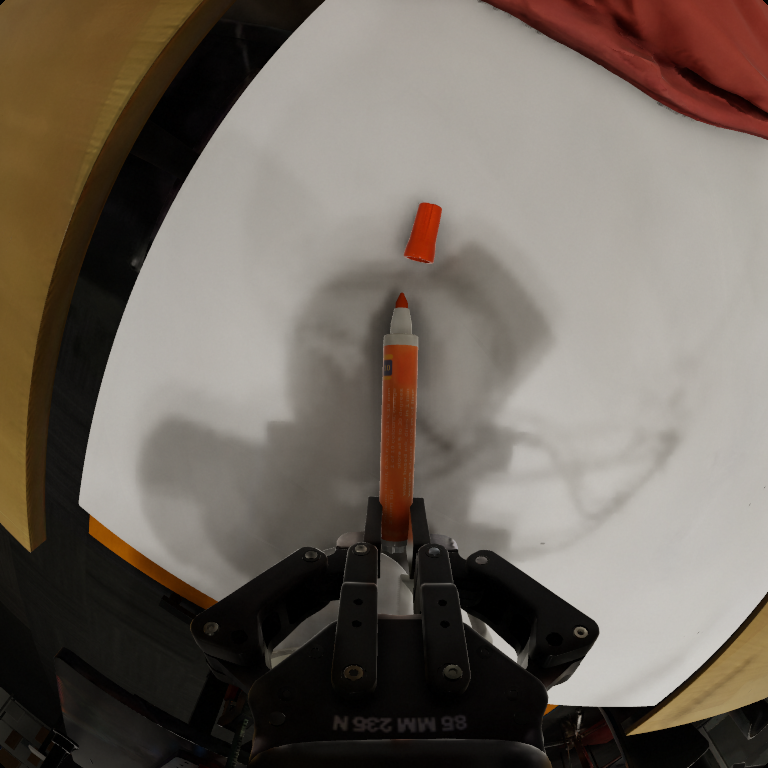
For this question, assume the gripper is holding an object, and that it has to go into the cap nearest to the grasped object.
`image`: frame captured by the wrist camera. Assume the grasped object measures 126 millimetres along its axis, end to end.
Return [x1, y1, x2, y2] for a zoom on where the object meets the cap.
[360, 240, 470, 350]
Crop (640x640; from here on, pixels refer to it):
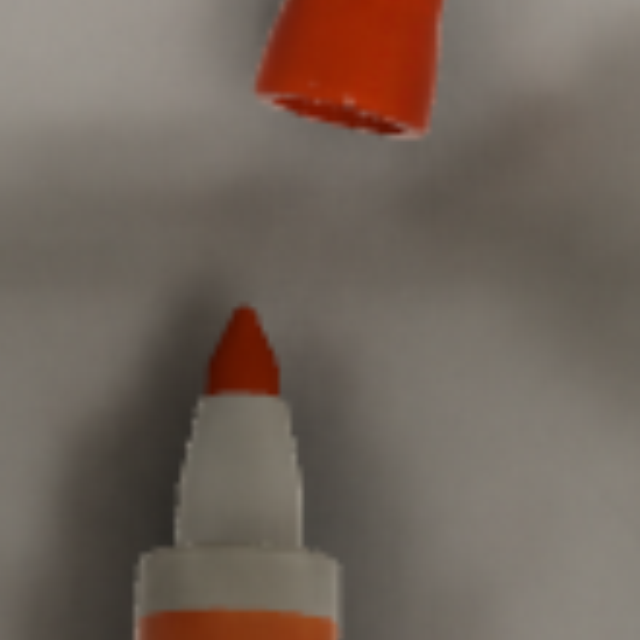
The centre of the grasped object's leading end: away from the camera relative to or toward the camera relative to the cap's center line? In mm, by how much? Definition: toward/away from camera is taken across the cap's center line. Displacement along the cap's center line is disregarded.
Can't tell exactly from this view: somewhere between 5.0 mm toward and 12.0 mm away. I'd look again from closer, or from another side.
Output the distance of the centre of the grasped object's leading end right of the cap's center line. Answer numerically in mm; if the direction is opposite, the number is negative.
-4.0
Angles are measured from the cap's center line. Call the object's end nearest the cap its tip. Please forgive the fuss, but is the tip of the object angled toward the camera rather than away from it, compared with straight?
No
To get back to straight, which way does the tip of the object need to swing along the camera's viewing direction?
Toward the camera
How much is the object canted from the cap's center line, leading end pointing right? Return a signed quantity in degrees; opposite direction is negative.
-12
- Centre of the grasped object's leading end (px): (244,303)
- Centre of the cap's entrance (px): (338,115)
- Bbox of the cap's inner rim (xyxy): [272, 98, 404, 133]
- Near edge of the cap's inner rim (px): (341,107)
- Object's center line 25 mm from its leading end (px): (238,599)
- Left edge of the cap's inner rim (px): (272,100)
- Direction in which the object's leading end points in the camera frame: [0.03, -1.00, 0.04]
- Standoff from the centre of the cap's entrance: 17.0 mm
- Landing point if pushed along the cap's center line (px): (291,108)
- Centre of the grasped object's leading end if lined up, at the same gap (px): (291,314)
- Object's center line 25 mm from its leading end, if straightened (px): (176,593)
